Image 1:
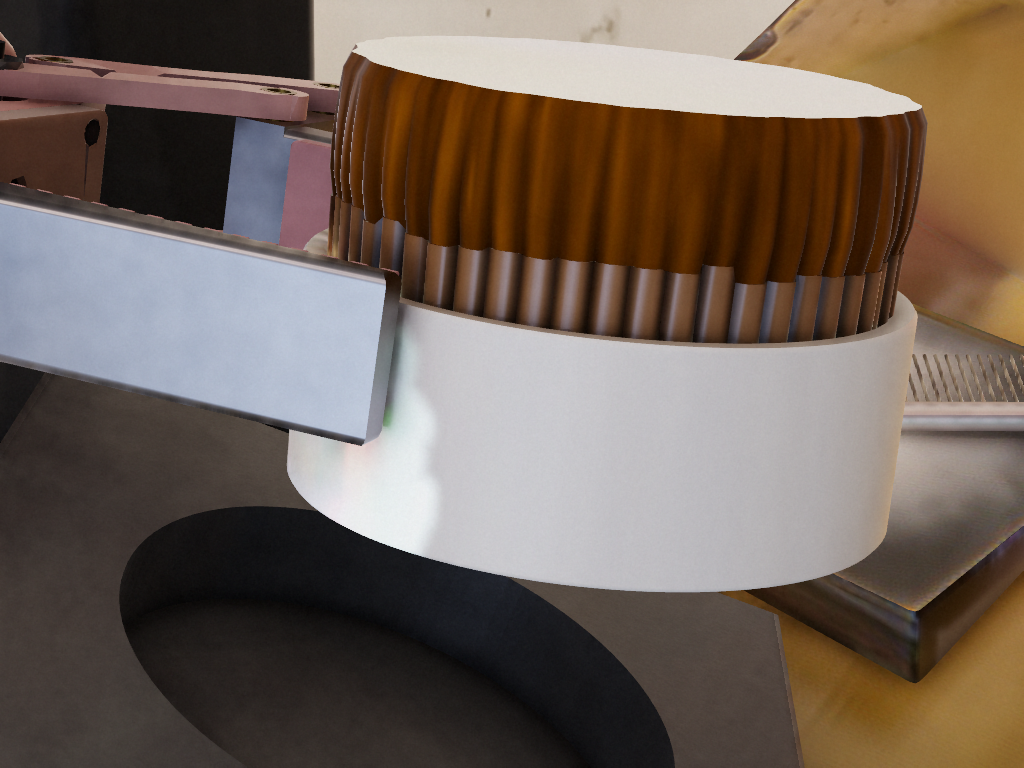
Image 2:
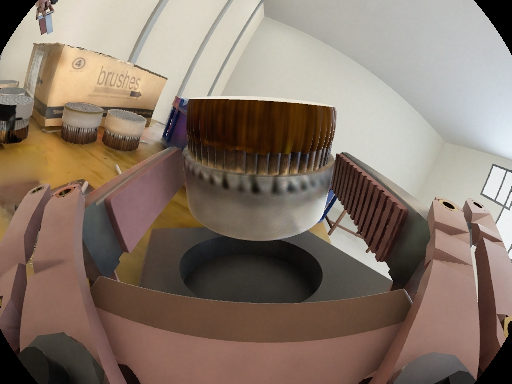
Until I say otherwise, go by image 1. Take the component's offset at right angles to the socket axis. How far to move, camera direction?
3.6 mm away from the camera.
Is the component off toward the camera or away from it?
toward
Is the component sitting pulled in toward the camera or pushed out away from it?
Pulled in toward the camera, 3.6 mm.
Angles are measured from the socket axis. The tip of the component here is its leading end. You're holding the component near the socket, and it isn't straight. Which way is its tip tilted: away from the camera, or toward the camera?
toward
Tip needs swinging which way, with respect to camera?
Away from the camera.
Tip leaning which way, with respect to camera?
Toward the camera.
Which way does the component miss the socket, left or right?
right
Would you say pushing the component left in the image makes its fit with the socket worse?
No
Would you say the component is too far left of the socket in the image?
No
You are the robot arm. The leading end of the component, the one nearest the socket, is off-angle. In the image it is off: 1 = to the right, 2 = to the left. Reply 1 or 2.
1
